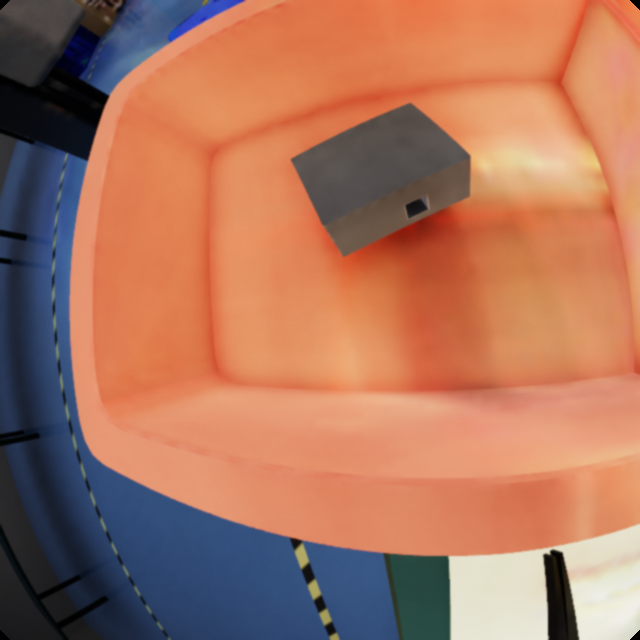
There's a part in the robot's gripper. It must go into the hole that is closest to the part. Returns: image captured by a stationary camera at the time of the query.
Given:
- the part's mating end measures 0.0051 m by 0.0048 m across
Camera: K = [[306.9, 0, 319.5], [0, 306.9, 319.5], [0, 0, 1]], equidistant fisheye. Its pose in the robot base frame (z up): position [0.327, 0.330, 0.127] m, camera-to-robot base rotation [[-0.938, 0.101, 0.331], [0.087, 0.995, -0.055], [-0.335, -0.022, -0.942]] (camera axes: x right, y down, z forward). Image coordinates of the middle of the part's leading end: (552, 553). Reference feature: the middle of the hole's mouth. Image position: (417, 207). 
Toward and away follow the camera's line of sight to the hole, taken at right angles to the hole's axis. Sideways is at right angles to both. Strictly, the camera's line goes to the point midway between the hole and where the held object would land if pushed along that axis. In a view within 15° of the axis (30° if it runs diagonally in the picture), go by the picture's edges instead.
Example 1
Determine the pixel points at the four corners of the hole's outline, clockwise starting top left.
(405, 205), (426, 195), (428, 209), (408, 218)

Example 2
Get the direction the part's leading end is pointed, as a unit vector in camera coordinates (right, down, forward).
[-0.20, -0.83, 0.52]

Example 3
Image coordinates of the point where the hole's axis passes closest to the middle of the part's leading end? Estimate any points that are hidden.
(573, 541)

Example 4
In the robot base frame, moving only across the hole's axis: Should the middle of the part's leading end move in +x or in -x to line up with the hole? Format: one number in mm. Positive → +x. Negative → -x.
-5.2

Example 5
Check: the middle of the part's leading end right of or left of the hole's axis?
Left

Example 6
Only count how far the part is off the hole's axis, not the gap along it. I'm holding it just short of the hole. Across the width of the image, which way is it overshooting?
To the left.

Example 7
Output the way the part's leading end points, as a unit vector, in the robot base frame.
[0.27, -0.87, -0.40]

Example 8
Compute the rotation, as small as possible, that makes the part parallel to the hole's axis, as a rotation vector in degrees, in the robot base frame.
[-7, -4, 3]

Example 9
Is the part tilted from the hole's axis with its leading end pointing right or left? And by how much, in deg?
Right, 2 degrees

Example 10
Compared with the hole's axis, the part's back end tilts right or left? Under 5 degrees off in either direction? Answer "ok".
ok

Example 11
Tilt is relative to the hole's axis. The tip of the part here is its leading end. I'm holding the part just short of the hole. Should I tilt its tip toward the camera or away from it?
Toward the camera.

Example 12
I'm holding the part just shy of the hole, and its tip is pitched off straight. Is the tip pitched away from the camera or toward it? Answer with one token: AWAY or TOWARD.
AWAY

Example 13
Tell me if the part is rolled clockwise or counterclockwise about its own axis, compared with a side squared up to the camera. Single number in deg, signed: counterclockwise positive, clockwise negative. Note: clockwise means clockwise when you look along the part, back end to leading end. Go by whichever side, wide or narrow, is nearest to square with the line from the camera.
-27
